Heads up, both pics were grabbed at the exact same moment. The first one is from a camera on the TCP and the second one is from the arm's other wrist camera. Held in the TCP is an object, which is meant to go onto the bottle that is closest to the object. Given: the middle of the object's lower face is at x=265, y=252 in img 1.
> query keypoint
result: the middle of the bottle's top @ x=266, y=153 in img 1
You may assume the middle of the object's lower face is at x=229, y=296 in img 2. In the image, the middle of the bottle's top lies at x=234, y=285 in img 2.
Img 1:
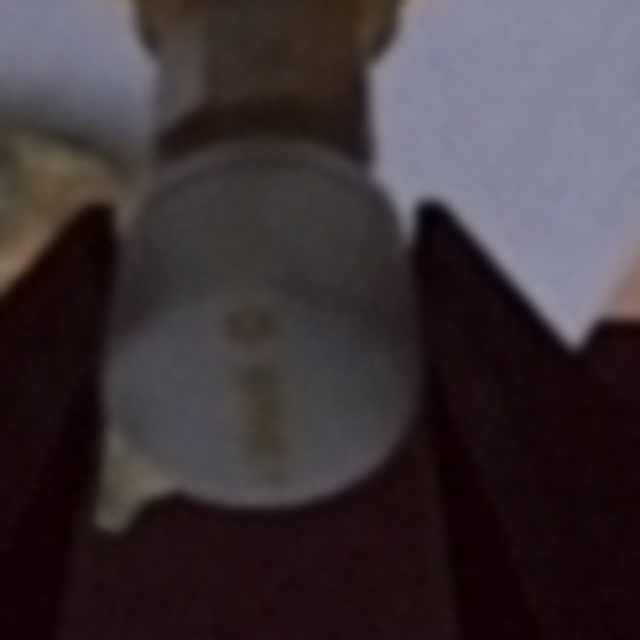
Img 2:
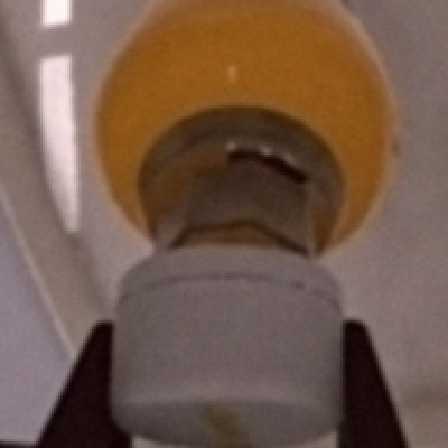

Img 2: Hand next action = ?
Tilt the object's back end 2° to the left and 23° toward the viewer, pivoting on its leading end. Move the object 0.6 mm to the right and 5.7 mm away from the viewer. Then guide it straight on.
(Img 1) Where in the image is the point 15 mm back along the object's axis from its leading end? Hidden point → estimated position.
x=263, y=365
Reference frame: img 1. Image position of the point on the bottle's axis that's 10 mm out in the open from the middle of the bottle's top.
x=265, y=240
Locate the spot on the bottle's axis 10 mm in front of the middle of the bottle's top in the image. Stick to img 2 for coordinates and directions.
x=231, y=331
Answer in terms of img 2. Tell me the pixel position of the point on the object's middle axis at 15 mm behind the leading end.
x=227, y=398
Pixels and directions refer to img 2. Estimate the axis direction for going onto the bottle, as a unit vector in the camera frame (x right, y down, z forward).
[0.05, -0.43, 0.90]
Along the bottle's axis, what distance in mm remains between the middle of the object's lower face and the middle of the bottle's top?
8.8 mm
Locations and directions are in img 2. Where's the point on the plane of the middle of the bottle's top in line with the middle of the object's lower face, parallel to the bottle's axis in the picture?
x=232, y=256
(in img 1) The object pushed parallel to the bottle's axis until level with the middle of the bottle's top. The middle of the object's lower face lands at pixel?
x=266, y=177
